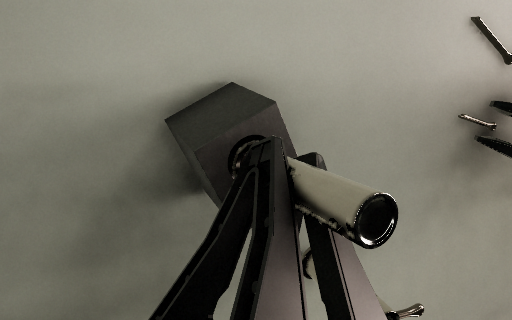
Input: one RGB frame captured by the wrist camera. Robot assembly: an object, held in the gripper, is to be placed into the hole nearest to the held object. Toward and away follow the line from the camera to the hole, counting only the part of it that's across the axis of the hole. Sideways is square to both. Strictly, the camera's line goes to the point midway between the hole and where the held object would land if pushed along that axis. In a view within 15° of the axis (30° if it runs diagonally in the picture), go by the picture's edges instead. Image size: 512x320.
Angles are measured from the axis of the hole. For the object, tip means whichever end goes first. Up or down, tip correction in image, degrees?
Up 7°

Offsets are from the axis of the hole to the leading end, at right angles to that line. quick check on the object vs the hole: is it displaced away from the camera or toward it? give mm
toward the camera, 4 mm

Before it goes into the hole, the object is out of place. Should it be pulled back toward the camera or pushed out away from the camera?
Pushed out
